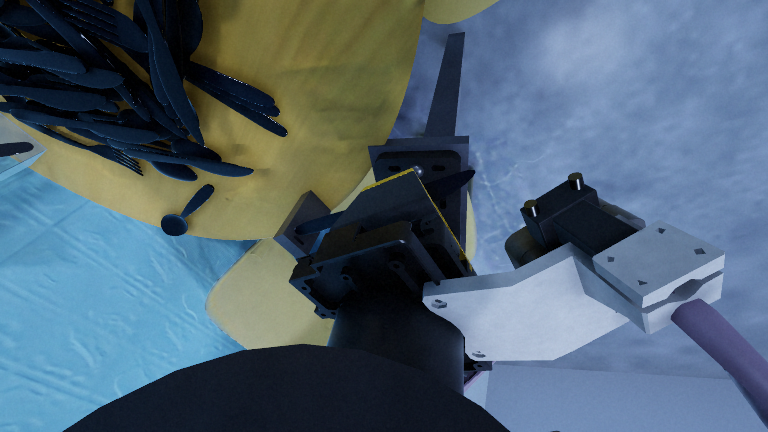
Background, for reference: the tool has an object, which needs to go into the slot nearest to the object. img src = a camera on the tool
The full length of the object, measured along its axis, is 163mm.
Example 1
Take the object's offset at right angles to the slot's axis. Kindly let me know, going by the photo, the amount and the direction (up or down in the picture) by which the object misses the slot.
Up, 7.7 mm
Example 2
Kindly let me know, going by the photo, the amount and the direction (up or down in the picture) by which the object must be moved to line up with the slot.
Down, 7.7 mm
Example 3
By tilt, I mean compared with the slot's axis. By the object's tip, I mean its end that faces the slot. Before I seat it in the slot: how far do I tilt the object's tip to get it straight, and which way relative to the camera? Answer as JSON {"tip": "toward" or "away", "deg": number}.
{"tip": "away", "deg": 2.4}
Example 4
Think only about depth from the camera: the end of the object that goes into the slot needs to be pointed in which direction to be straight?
Away from the camera
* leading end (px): (296, 232)
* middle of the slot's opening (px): (298, 240)
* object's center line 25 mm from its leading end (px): (316, 226)
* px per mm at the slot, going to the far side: 0.9
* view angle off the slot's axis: 40.9°
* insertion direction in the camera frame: [-0.79, 0.29, 0.54]
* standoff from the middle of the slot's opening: 0.4 mm
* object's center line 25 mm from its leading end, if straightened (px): (315, 224)
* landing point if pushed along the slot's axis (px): (296, 232)
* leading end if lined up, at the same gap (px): (299, 240)
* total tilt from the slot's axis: 5.1°
